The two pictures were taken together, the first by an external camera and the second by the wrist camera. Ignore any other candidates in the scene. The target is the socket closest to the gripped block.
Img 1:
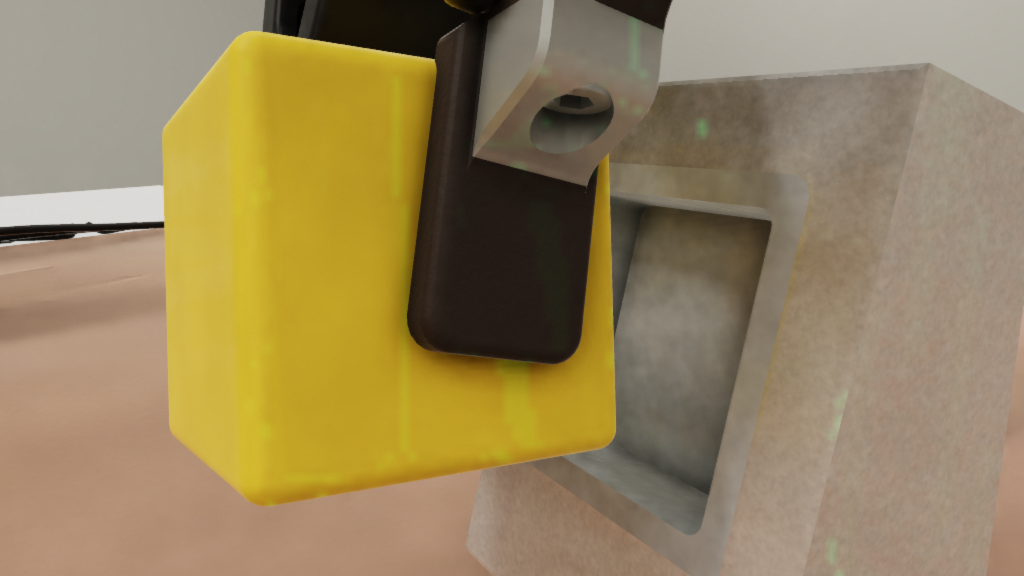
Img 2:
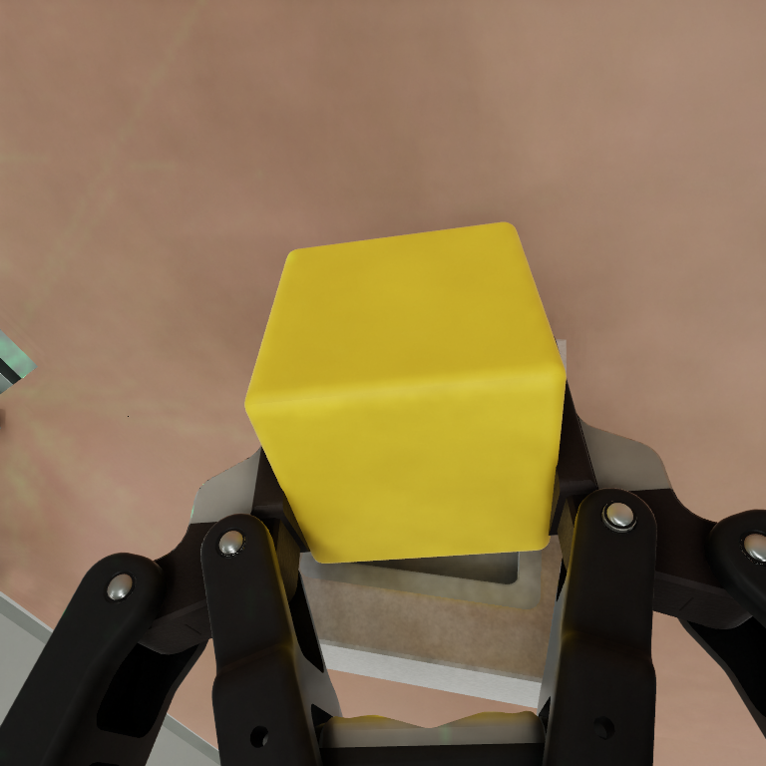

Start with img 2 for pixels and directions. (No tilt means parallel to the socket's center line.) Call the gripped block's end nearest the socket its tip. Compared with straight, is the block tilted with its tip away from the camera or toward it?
It's tilted with its tip toward the camera.

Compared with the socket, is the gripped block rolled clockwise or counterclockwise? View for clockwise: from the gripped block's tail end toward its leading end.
Counterclockwise

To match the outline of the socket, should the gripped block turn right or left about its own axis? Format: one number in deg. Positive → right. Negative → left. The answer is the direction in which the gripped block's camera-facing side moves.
-11

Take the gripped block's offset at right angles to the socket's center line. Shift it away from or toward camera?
Away

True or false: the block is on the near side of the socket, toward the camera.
True

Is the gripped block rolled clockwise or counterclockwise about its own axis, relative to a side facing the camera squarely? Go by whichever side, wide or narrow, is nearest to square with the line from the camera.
Clockwise
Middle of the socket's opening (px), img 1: (625, 338)
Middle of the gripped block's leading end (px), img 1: (519, 272)
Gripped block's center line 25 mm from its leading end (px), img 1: (377, 273)
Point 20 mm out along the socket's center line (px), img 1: (534, 327)
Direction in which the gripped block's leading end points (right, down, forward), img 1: [0.84, -0.02, 0.54]
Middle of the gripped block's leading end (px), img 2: (425, 467)
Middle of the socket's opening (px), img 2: (429, 482)
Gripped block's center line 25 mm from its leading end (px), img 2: (413, 394)
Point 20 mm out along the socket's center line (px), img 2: (422, 445)
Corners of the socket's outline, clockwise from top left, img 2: (361, 404), (525, 414), (518, 586), (320, 558)
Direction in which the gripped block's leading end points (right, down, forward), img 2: [0.15, 0.73, 0.67]
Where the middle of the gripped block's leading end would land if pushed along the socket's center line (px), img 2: (433, 510)
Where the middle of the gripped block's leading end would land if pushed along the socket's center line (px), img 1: (627, 290)
